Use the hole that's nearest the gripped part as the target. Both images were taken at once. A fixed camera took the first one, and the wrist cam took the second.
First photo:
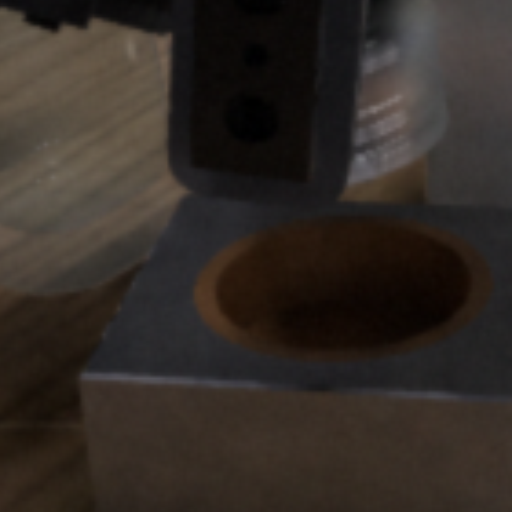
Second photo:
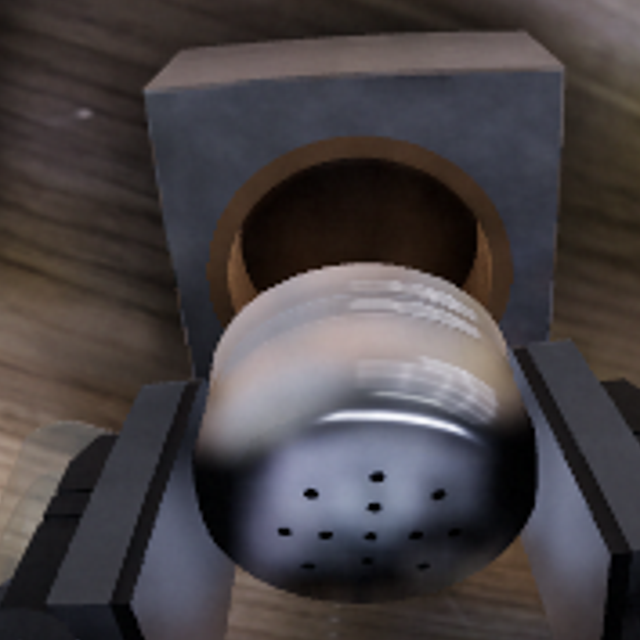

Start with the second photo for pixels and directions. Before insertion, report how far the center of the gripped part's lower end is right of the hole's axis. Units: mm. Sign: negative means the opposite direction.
0

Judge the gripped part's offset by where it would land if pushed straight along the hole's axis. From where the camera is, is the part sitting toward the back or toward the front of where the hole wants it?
back

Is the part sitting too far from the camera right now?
Yes

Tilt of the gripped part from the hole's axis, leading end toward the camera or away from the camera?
Toward

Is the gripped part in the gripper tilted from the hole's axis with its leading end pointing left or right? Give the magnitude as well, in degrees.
Left, 1°

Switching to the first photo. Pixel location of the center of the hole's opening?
(343, 283)

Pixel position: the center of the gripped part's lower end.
(323, 137)

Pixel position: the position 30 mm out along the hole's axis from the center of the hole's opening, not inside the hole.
(332, 81)

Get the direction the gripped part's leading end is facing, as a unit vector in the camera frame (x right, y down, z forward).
[0.17, 0.88, 0.43]

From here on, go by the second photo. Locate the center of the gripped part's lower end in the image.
(361, 387)

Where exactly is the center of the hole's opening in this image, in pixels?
(360, 282)

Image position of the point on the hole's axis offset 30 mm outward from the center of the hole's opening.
(364, 420)

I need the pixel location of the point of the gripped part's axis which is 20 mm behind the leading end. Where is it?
(370, 530)

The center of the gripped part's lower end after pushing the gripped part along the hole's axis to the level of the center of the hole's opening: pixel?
(359, 292)

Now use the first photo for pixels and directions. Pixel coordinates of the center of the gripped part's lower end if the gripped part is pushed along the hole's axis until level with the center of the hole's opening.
(331, 281)
